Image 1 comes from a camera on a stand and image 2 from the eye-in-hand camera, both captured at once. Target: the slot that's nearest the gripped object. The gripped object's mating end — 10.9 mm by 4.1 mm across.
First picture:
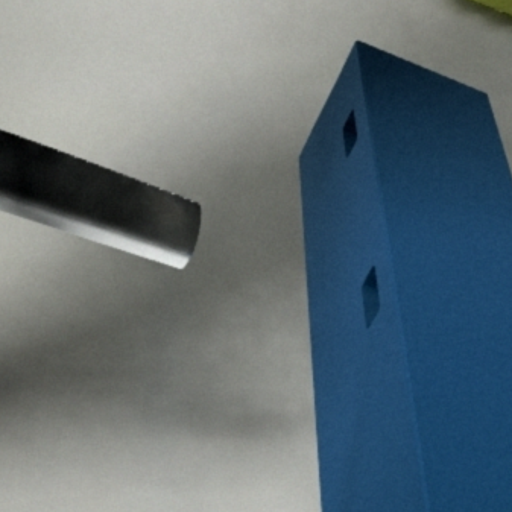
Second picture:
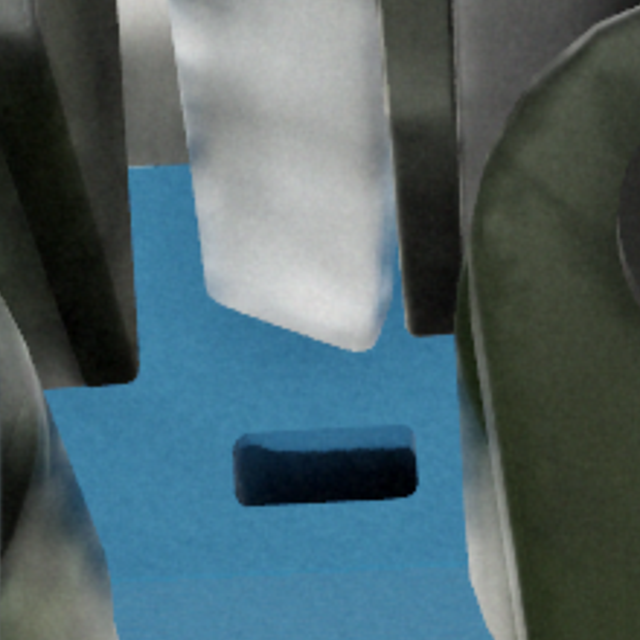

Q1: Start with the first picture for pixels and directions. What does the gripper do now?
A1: Turn the gripped object 24° counterclockwise, as seen from its rear end. Then slide it straight in.
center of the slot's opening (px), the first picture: (370, 297)
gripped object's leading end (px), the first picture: (195, 237)
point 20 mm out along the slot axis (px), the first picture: (247, 256)
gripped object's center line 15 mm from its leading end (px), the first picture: (92, 204)
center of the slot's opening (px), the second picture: (325, 465)
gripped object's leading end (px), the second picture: (299, 300)
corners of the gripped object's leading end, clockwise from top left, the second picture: (229, 241), (396, 300), (371, 362), (202, 301)
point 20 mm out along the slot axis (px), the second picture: (308, 348)
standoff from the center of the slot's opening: 28.1 mm
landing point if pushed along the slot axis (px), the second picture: (323, 471)
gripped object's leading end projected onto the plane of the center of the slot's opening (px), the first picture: (371, 295)
